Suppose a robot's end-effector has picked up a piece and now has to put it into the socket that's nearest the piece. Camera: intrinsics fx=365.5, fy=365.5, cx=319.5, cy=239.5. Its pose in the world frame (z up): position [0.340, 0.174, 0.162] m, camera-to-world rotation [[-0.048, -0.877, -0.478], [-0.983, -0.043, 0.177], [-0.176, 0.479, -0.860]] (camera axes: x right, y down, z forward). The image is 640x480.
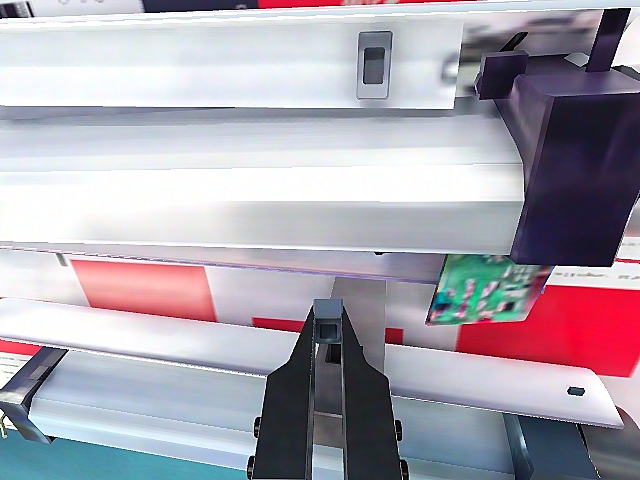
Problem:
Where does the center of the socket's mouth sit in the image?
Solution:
(344, 354)

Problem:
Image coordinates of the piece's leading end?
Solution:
(328, 335)

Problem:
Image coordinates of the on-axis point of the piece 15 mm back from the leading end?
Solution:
(328, 314)

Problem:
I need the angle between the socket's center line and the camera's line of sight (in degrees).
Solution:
44°

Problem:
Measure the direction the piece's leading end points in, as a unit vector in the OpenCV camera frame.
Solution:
[0.03, 0.68, 0.74]

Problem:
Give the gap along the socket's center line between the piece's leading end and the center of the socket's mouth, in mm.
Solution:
10.9 mm

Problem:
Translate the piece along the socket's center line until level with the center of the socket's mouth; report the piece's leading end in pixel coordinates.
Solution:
(328, 355)

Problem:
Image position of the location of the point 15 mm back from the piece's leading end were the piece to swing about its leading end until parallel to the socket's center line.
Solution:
(328, 304)

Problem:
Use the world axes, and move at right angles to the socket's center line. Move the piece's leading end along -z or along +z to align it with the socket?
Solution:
-z

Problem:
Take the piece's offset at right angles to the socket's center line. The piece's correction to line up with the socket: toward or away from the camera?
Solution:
Away

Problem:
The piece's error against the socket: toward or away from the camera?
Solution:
Toward

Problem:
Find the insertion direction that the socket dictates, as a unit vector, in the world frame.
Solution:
[-1.00, 0.04, 0.00]

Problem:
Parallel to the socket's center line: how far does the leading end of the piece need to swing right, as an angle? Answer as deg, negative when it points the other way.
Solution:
0

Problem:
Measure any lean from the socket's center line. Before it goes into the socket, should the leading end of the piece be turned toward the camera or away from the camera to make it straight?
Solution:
toward

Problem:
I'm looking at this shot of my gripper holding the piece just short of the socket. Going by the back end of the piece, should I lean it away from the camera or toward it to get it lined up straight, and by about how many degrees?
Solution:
Away from the camera, 19°

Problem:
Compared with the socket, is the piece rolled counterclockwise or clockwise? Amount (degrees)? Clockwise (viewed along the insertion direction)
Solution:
Counterclockwise, 9°

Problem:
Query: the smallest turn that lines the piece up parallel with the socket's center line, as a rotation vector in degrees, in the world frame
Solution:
[1, 18, 2]

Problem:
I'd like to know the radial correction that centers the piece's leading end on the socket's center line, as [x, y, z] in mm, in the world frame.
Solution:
[-0.2, -6.1, -1.8]
